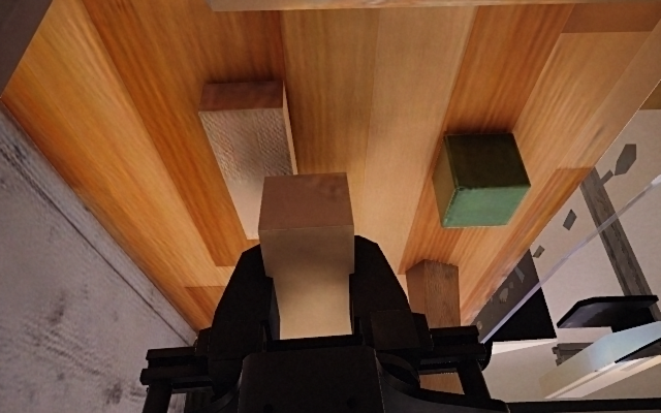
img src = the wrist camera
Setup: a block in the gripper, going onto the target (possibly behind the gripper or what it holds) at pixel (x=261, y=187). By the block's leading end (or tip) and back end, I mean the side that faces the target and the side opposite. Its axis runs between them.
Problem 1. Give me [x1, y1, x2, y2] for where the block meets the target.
[90, 10, 400, 320]
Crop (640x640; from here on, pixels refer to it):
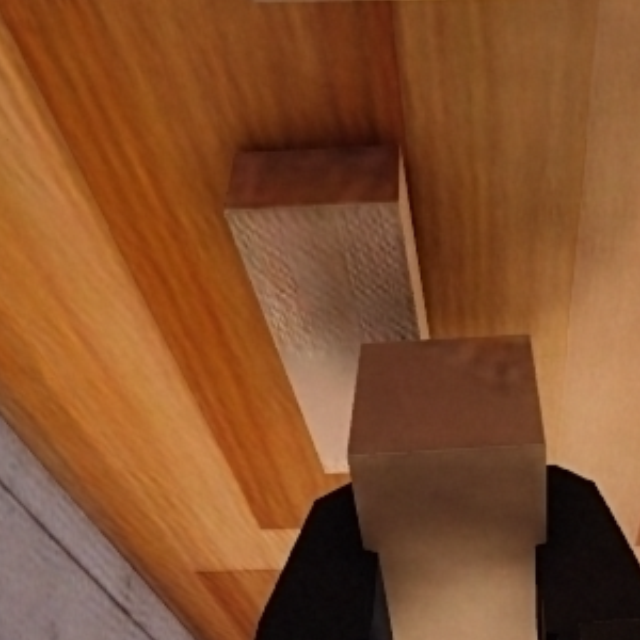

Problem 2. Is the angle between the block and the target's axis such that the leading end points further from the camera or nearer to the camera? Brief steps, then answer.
If it were straight, the block would be seen about 61° from end-on
It's seen about 42° from end-on
Its back end leans 61 - 42 = 19° nearer to the camera, so its leading end points further from the camera
=> further

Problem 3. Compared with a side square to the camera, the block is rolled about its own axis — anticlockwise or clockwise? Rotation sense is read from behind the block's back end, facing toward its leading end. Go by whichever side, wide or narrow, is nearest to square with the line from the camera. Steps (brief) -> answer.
Across its leading end, its midline runs from [380, 473] to [532, 464]
Square to the camera, that would run from [380, 470] to [532, 467]
So it's rolled about 3° anticlockwise
=> anticlockwise

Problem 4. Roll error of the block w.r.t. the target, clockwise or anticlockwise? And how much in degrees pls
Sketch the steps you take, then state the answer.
Across its leading end, its midline runs from [380, 473] to [532, 464]
Matched to the target, that would run from [380, 473] to [532, 464]
So it's rolled about 0°
=> 0°

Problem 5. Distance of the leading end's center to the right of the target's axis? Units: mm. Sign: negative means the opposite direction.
20.8

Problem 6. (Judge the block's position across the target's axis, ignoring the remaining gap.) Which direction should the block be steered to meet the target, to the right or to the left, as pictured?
It should be steered to the left.

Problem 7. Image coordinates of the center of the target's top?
[354, 366]

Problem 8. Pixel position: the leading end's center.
[456, 469]

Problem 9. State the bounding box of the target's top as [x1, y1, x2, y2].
[221, 202, 443, 475]

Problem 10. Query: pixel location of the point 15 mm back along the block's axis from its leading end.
[457, 525]

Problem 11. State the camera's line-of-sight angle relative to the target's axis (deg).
55°

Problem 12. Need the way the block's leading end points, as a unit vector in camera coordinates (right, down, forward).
[-0.05, -0.62, 0.78]

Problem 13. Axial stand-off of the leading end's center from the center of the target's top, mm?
24.6 mm

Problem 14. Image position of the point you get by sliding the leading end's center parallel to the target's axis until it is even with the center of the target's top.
[456, 364]

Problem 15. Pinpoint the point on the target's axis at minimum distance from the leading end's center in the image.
[347, 471]

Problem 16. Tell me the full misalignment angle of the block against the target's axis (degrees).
19°
